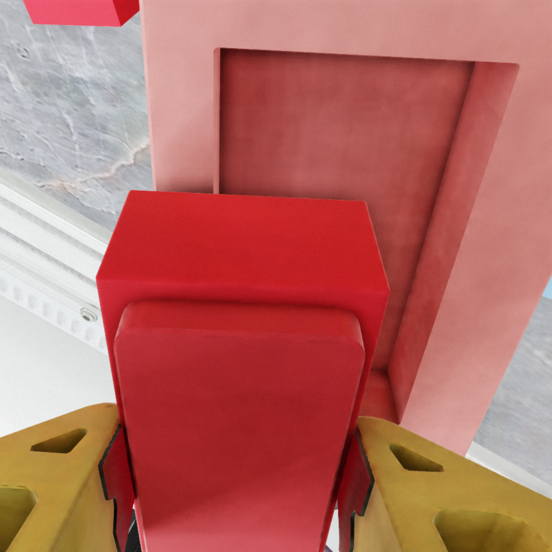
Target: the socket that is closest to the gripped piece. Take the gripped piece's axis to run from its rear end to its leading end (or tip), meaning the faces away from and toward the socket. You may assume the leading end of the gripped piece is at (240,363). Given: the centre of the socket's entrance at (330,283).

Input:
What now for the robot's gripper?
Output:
Move the gripped piece 15.1 mm right and 12.5 mm towards the camera. Then push it straight in.
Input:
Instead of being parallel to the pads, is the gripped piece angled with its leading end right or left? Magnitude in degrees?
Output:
0 degrees
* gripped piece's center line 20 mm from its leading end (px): (235,466)
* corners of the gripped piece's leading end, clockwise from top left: (128,189), (366,200), (313,475), (158,469)
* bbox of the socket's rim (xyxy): [213, 47, 521, 425]
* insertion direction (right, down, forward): [0.01, -0.63, 0.77]
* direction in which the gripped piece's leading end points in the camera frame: [0.02, -0.63, 0.77]
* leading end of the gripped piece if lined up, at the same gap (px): (332,301)
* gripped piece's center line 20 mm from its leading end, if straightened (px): (236,466)
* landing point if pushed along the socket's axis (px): (241,344)
